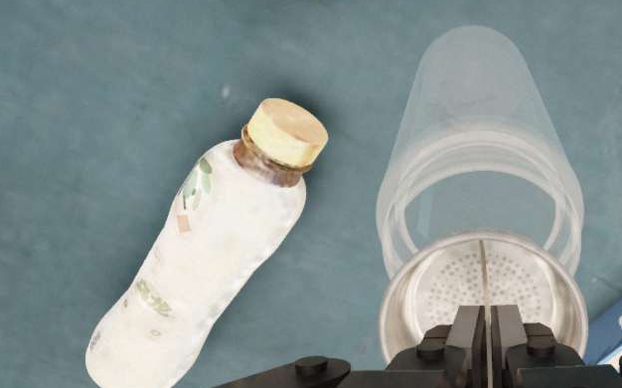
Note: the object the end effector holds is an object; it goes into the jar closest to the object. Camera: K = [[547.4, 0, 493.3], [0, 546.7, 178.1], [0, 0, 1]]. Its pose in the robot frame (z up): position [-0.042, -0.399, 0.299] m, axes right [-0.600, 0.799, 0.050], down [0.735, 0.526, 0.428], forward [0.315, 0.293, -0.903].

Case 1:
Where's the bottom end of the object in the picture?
(484,305)
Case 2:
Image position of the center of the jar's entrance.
(482,254)
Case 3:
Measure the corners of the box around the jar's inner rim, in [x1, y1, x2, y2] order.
[391, 172, 572, 325]
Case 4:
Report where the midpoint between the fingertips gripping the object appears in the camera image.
(489,354)
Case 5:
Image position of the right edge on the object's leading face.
(563,301)
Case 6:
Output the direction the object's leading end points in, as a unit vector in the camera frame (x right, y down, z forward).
[0.00, -0.22, 0.98]
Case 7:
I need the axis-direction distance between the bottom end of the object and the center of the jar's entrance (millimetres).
15 mm
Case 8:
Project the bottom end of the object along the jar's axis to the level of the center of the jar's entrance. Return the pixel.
(482,272)
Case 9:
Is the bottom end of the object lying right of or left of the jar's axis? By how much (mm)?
0 mm
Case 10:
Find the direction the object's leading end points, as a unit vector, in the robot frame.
[0.15, 0.17, -0.97]
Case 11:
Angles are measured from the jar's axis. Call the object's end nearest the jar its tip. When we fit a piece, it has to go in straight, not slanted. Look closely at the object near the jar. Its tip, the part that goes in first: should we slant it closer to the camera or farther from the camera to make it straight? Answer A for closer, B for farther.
A
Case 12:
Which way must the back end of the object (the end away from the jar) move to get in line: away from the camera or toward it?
Away from the camera
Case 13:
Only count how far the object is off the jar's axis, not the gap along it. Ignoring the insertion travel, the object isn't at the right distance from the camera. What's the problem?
It's too far from the camera.
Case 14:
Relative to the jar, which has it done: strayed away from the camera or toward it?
away
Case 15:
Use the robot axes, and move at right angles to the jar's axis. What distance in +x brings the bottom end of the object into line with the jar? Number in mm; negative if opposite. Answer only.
-5
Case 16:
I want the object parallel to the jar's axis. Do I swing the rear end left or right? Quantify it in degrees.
Right, 2.4°
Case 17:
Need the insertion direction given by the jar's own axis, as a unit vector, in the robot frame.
[0.00, 0.00, -1.00]
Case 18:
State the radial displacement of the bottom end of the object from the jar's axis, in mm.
6 mm
